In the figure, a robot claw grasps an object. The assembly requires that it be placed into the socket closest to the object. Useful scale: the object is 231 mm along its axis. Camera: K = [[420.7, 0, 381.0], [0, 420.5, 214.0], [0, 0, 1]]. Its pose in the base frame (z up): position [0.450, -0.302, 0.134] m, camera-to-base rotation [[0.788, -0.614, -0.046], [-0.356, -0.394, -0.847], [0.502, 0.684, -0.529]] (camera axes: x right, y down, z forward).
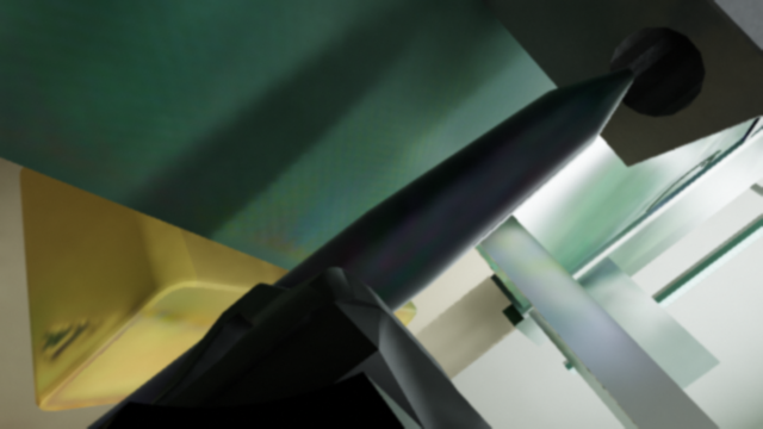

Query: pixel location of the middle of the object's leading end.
(625,76)
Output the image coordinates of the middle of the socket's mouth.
(651,76)
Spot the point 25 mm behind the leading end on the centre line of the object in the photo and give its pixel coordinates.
(552,132)
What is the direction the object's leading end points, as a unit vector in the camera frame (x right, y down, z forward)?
[0.79, -0.61, -0.06]
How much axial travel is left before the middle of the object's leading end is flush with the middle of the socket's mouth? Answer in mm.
6.6 mm
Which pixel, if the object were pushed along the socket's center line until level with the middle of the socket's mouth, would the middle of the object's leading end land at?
(644,61)
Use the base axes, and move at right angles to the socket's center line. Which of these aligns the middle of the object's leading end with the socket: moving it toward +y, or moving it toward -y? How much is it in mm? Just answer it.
3.8 mm -y
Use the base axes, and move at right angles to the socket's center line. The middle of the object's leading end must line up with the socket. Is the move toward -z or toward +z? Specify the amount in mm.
2.9 mm +z
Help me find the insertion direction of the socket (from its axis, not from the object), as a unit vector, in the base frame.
[1.00, 0.00, 0.00]
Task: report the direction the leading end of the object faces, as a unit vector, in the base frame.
[1.00, 0.01, 0.01]
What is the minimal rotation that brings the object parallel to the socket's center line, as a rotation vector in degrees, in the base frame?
[0, 1, -1]
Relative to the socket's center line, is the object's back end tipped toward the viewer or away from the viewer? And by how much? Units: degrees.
1° away
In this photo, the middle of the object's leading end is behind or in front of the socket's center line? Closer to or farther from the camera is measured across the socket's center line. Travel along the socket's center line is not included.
in front
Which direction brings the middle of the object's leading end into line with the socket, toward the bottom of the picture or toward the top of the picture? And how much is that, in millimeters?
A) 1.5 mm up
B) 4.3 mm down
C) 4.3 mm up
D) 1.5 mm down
B
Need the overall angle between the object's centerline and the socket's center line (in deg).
1
